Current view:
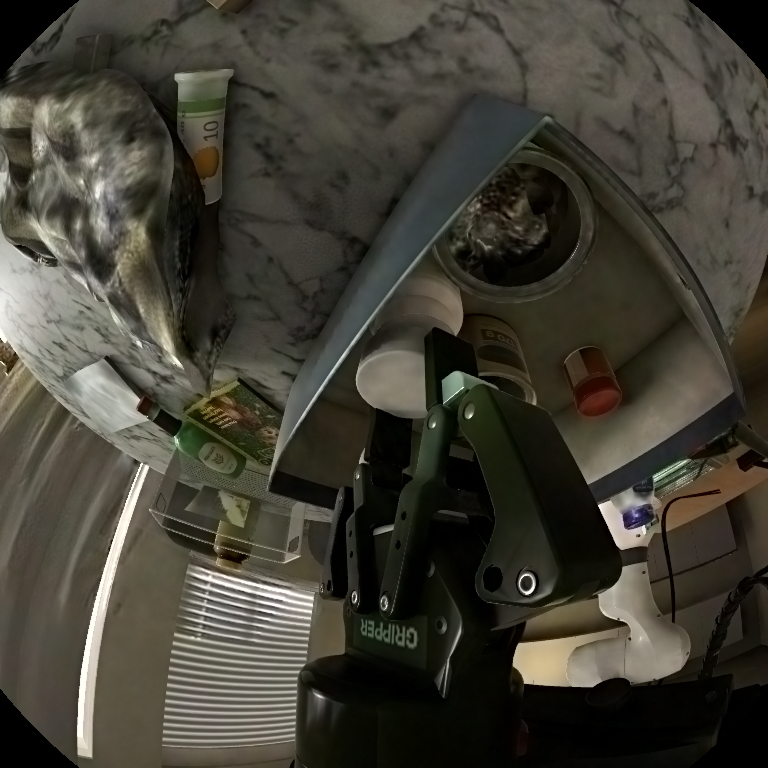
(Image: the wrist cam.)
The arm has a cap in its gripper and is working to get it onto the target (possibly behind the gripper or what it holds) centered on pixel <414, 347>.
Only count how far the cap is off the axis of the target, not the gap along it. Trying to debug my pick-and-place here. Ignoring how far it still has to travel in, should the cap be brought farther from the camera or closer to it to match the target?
Closer
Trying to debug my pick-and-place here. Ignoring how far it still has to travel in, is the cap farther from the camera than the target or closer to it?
Farther
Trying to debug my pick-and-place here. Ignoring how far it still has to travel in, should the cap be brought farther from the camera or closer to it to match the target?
Closer
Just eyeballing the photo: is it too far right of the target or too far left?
It's too far left.
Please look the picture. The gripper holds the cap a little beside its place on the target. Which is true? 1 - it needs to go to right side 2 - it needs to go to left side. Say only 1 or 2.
1
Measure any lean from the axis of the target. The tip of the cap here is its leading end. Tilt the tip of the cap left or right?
Left
